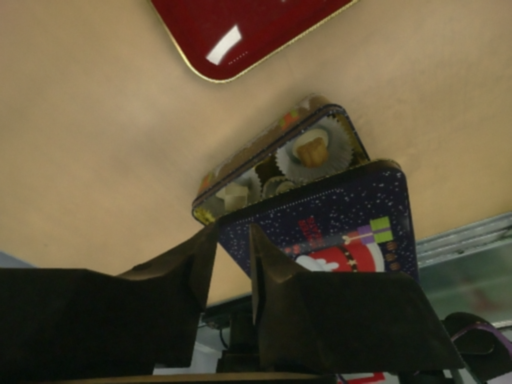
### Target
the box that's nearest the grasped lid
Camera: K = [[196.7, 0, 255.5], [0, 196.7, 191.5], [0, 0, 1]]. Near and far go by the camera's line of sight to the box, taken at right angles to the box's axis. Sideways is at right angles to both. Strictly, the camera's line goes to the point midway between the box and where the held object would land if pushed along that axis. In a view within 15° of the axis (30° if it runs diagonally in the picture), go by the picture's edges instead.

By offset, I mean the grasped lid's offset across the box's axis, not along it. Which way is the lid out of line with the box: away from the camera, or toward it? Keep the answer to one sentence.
It is out of line away from the camera.
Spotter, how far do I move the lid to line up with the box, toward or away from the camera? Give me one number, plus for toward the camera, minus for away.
+34.2 mm
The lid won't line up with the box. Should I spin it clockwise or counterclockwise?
Spin it 11° counterclockwise.
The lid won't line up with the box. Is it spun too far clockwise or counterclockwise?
It's spun 11° too far clockwise.
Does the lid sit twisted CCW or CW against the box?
It sits twisted 11° CW.
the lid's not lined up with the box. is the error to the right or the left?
to the right
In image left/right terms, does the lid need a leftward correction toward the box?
Yes
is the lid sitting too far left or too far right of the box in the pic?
too far right
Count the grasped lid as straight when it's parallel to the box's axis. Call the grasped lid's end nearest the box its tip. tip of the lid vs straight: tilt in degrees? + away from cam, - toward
+5°
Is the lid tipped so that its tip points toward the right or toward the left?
Its tip points toward the right.
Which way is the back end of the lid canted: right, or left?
It's canted left.
